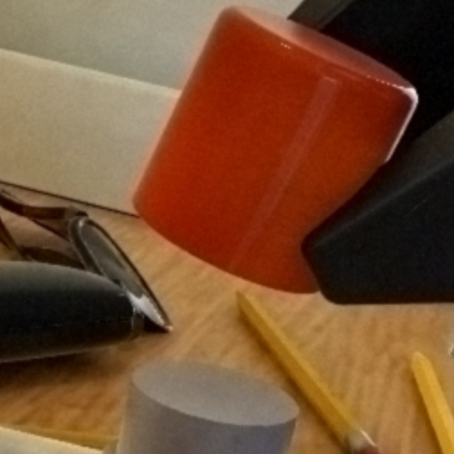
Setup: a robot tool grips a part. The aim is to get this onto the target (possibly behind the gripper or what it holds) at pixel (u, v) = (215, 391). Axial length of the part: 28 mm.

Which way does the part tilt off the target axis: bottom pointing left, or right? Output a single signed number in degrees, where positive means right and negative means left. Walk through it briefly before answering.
Bottom at (227, 242)
20 mm back along its center line: (295, 100)
If it were straight, that would be at (260, 88)
The difference has a component of 36.1 px right
At about 8.12 px/mm, that's 36.1 / 8.12 = 4.4 mm
Its upper end leans asin(4.4 / 20) = 13° that way, so its bottom points left
Answer: -13
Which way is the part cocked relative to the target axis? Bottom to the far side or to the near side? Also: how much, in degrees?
2° to the far side
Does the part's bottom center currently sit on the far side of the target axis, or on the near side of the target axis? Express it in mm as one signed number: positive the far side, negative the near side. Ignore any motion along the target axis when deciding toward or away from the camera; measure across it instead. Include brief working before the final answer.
Bottom at (227, 242), target at (215, 391)
Gap along the axis ≈ 18.7 mm
Pushed straight on, it lands at (197, 378)
Its miss has a component of 8.9 px to the far side
Scale that way ≈ 2.46 px/mm
Offset = 8.9 / 2.46 = 3.6 mm
Answer: +3.6
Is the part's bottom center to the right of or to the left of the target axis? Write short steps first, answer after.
Bottom at (227, 242), target at (215, 391)
Gap along the axis ≈ 18.7 mm
Pushed straight on, it lands at (197, 378)
Its miss has a component of 19.8 px left
Scale that way ≈ 7.72 px/mm
Offset = 19.8 / 7.72 = 2.6 mm
Answer: Left
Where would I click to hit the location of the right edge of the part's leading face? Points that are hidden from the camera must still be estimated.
(323, 286)
